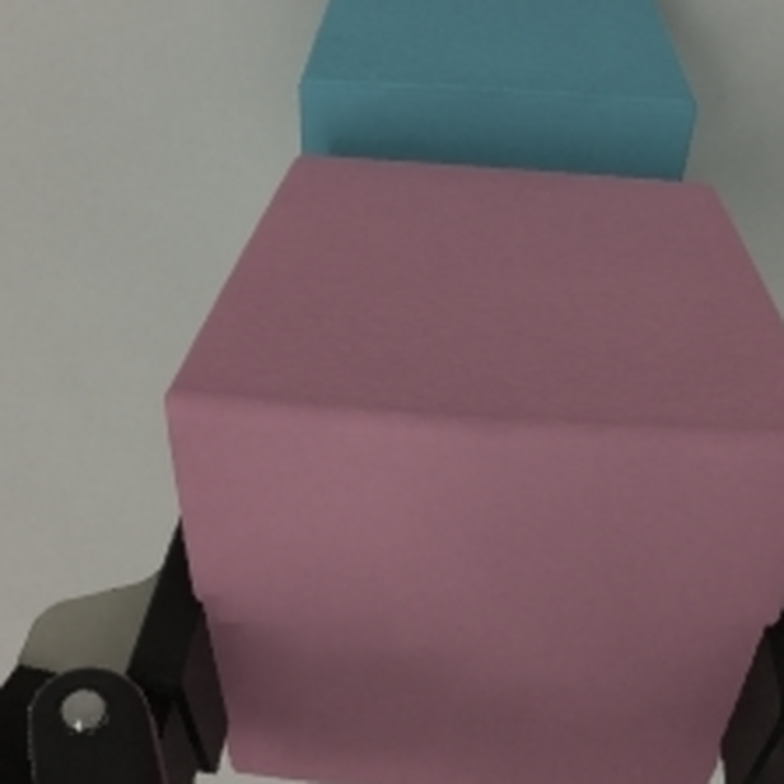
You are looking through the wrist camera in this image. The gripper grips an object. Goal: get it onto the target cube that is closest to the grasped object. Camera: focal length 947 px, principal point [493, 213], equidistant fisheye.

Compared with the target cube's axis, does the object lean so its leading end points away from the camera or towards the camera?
Away
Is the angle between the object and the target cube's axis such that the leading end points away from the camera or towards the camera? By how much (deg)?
Away, 11.8 degrees
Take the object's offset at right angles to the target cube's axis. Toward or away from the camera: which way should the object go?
Toward the camera
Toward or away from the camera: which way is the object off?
Away from the camera
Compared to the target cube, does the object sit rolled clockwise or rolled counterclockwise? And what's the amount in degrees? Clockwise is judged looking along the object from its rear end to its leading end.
0.0 degrees
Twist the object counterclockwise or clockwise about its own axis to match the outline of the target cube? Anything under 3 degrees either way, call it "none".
none
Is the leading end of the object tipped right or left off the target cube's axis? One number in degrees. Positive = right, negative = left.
1.2
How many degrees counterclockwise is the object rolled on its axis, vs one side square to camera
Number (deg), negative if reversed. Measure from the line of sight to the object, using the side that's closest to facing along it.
-3.0
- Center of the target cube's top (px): [487, 253]
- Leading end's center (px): [491, 348]
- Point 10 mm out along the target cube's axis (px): [487, 293]
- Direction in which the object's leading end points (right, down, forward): [0.01, -0.41, 0.91]
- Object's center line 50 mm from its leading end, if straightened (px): [496, 634]
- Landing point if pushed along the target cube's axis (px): [490, 283]
